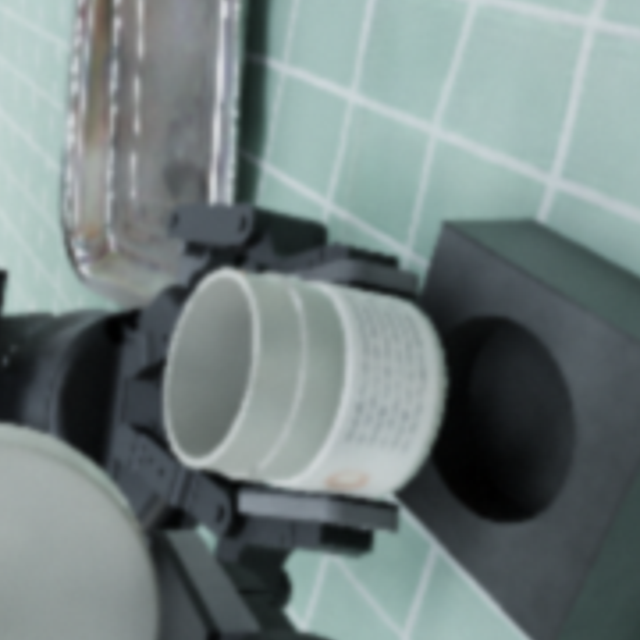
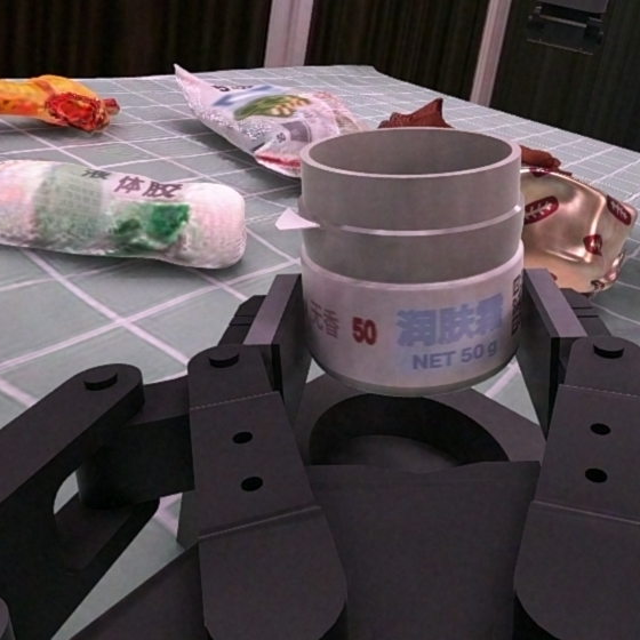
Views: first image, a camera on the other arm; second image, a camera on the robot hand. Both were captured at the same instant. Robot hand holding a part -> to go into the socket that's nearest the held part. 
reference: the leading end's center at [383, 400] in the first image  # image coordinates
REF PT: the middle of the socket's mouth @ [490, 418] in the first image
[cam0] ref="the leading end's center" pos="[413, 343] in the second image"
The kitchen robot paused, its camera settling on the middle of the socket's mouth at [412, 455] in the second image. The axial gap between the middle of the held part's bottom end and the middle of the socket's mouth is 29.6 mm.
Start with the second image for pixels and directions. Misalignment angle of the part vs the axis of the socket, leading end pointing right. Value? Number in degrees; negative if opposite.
13

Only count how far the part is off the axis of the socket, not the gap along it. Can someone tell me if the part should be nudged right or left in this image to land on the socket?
It should be nudged right.

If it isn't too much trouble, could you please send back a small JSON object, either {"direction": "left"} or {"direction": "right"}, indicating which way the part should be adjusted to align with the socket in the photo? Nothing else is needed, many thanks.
{"direction": "right"}
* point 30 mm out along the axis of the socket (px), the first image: [382, 426]
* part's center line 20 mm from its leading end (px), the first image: [308, 386]
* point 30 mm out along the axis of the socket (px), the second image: [440, 348]
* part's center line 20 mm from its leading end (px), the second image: [411, 263]
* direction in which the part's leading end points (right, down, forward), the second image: [0.02, 0.95, 0.30]
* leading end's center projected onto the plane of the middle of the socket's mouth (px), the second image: [387, 448]
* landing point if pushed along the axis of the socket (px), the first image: [490, 393]
